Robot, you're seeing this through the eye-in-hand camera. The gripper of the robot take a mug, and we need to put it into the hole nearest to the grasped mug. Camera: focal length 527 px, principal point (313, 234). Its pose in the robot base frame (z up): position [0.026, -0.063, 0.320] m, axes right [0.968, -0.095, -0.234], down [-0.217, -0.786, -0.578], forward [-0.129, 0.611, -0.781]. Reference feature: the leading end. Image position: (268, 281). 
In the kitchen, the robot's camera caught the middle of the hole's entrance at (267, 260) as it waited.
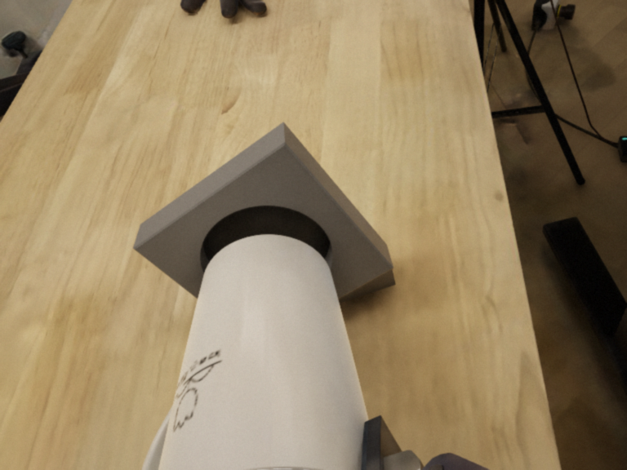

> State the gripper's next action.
Shift the mug 7.9 mm towards the camera. Then slide it straight in.
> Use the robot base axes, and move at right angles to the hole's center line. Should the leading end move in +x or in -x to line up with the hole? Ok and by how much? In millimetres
+x, 2.0 mm
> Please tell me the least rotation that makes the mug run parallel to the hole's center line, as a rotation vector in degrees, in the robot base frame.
[0, 0, 0]
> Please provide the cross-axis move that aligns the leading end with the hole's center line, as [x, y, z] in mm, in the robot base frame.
[2.0, 2.0, 7.4]
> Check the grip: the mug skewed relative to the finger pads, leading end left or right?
right
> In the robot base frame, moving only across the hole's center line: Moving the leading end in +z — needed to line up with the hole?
yes
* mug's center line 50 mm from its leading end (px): (269, 355)
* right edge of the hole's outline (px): (332, 259)
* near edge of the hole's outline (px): (266, 205)
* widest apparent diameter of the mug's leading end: 124 px
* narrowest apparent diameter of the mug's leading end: 91 px
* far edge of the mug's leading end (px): (268, 323)
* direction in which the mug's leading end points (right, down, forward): [-0.08, -0.61, 0.79]
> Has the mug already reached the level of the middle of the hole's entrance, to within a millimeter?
no
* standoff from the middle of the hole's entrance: 8.4 mm
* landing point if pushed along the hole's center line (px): (268, 271)
